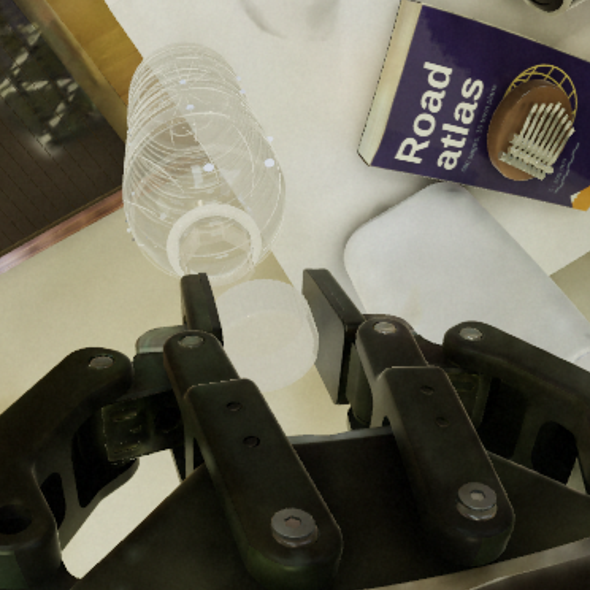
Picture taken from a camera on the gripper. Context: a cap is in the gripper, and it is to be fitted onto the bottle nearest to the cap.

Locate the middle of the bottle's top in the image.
(218, 268)

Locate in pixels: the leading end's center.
(258, 322)

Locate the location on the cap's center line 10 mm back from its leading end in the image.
(263, 346)

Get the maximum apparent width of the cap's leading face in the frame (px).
107

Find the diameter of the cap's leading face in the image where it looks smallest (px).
81

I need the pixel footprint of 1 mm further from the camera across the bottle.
2.6

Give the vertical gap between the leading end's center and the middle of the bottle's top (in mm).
32

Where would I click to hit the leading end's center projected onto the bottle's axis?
(230, 334)

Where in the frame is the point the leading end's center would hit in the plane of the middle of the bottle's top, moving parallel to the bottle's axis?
(242, 257)

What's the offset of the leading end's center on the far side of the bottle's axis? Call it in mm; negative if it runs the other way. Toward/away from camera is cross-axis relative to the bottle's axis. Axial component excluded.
-2

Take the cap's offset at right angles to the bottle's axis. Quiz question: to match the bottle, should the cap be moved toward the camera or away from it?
Away from it

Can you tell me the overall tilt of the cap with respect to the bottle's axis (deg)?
0
